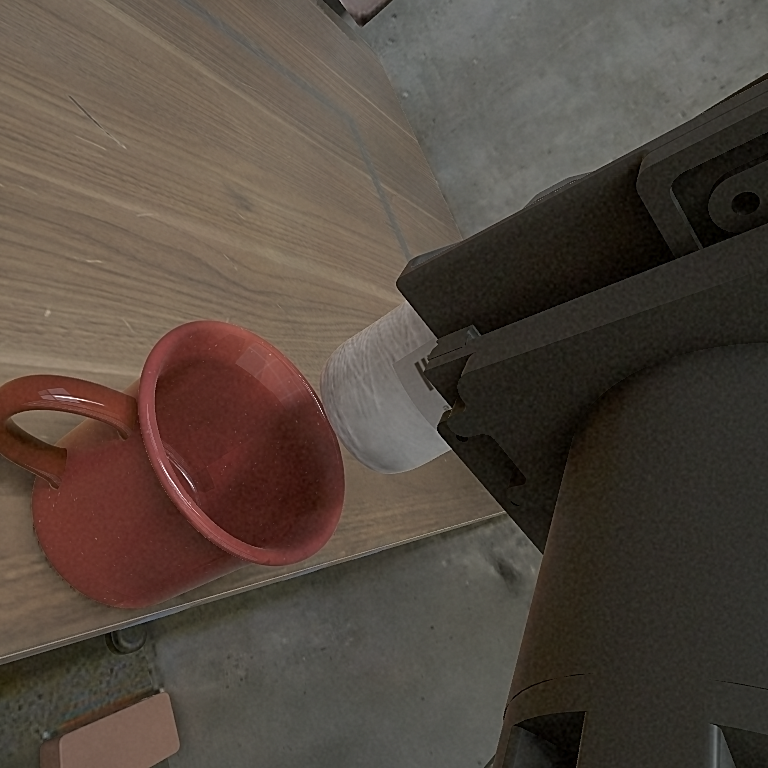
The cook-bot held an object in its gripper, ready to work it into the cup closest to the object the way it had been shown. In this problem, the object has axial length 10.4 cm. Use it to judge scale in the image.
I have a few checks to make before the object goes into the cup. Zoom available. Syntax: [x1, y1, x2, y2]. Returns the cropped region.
[50, 210, 490, 650]
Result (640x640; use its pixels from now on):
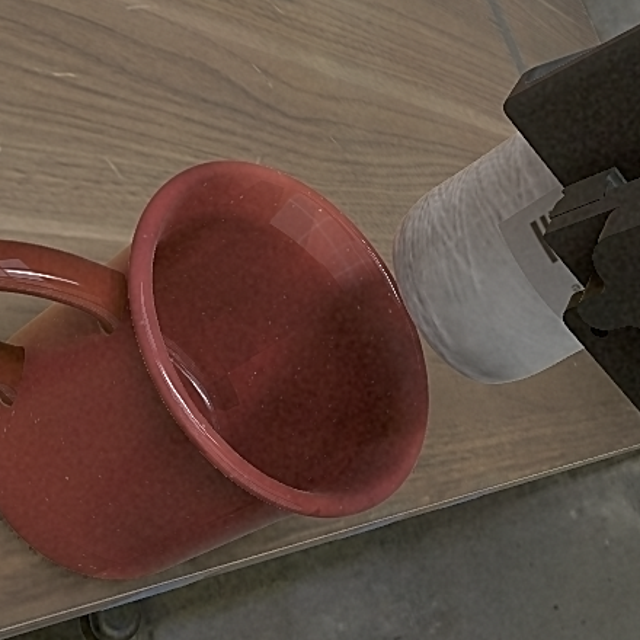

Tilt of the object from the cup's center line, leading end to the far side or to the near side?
Near side

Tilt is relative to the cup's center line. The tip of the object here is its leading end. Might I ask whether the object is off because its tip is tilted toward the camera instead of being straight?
Yes

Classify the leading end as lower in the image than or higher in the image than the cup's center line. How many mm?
12 mm lower

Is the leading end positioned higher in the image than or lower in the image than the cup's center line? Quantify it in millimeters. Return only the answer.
12 mm lower

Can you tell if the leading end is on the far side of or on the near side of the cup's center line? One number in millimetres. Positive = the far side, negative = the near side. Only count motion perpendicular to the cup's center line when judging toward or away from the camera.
10

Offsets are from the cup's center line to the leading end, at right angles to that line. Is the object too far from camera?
Yes

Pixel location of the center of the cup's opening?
x=305, y=324

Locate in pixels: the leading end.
x=444, y=303

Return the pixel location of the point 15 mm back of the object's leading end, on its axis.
x=494, y=274

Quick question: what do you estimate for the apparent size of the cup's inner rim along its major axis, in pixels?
356

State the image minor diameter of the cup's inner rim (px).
229

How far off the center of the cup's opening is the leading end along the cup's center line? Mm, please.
32 mm

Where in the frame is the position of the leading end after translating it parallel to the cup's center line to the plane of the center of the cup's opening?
x=351, y=355
